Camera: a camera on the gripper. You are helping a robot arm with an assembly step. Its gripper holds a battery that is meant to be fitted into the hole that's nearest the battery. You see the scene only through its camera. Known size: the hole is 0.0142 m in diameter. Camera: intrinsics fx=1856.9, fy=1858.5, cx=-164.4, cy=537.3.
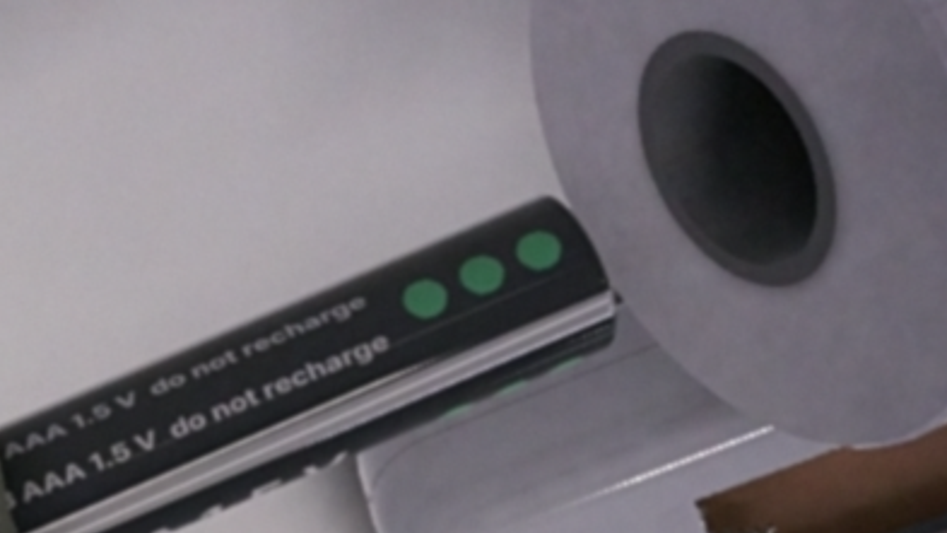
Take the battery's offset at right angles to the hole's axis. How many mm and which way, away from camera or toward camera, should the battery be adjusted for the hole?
2.2 mm away from the camera.
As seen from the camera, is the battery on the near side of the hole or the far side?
near
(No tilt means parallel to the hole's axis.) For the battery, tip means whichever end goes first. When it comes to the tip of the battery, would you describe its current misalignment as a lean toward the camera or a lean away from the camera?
Toward
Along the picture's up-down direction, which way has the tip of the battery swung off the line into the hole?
Downward
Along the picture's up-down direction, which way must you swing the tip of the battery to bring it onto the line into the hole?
Upward
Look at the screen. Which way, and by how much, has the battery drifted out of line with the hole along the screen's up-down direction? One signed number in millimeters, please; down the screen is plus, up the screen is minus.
+1.6 mm
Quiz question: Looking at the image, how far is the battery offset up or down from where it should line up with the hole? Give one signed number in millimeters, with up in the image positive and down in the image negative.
-1.6 mm
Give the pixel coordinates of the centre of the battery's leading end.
(579, 268)
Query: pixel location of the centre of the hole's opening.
(731, 161)
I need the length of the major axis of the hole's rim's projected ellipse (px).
229 px
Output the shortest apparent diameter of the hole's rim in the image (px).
140 px
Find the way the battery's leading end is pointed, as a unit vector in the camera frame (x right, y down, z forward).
[0.92, -0.39, -0.08]
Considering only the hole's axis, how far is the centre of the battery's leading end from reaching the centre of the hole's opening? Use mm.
13.2 mm
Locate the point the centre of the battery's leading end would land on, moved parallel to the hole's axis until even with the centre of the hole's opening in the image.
(763, 175)
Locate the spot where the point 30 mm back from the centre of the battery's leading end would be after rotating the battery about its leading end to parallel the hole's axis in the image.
(145, 488)
